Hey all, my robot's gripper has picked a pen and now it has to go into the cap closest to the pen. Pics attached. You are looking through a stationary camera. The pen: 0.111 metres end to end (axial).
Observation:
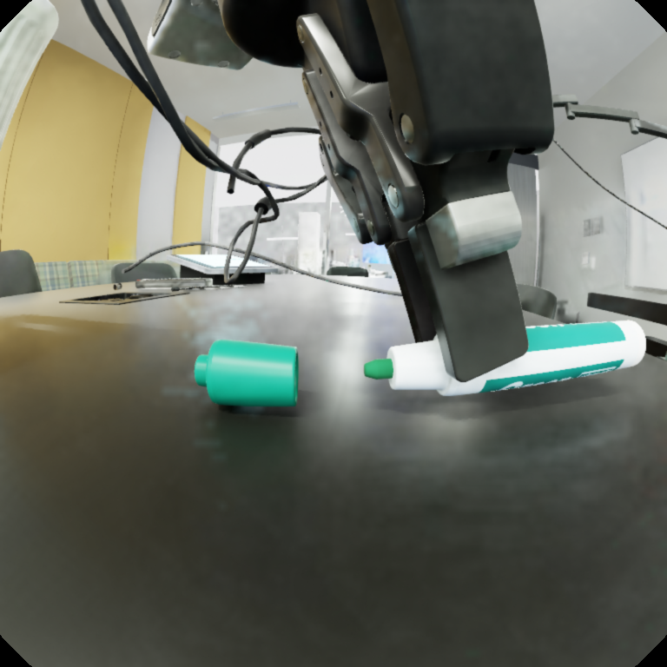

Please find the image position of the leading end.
x=364, y=370
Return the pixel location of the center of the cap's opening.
x=296, y=376
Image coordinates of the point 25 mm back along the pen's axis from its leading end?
x=454, y=363
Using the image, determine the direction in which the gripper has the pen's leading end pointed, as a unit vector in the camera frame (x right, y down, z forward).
[-1.00, 0.05, -0.05]
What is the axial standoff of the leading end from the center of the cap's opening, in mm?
17.4 mm
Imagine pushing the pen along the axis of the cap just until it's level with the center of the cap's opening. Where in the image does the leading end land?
x=295, y=368
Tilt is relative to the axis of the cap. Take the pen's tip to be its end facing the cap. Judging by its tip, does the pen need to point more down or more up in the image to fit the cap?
up
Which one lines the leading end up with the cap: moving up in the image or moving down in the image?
down
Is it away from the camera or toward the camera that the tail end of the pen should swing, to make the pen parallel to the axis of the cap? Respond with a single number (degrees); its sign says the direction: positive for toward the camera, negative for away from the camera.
0
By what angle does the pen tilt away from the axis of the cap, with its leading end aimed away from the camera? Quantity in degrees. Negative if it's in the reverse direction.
0
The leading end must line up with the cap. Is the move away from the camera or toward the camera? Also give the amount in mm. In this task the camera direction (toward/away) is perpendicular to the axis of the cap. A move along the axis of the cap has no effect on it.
Unclear from this view: somewhere between 6.0 mm toward and 9.0 mm away. I'd look again from closer, or from another side.
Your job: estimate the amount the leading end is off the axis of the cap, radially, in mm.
4.7 mm
